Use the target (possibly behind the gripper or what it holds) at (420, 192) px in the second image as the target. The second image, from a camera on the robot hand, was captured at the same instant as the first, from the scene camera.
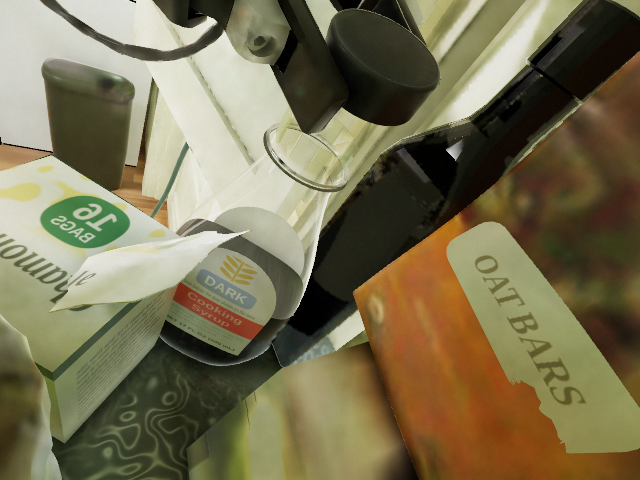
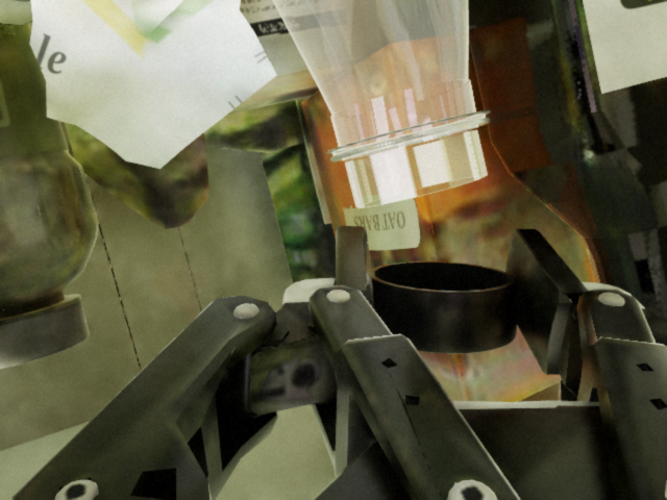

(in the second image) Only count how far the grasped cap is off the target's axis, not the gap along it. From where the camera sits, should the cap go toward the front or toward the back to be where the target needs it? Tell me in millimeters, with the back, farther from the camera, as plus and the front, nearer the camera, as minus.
-5 mm

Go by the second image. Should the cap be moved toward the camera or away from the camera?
toward the camera

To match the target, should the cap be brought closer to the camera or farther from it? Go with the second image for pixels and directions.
Closer

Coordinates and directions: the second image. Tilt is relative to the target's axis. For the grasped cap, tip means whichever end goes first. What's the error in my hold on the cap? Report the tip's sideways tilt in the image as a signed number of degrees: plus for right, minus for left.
14°

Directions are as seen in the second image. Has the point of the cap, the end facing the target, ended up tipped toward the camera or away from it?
Toward the camera

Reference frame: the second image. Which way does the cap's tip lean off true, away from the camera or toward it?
Toward

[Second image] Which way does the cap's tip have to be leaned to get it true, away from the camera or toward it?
Away

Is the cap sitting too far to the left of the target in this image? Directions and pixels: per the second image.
No
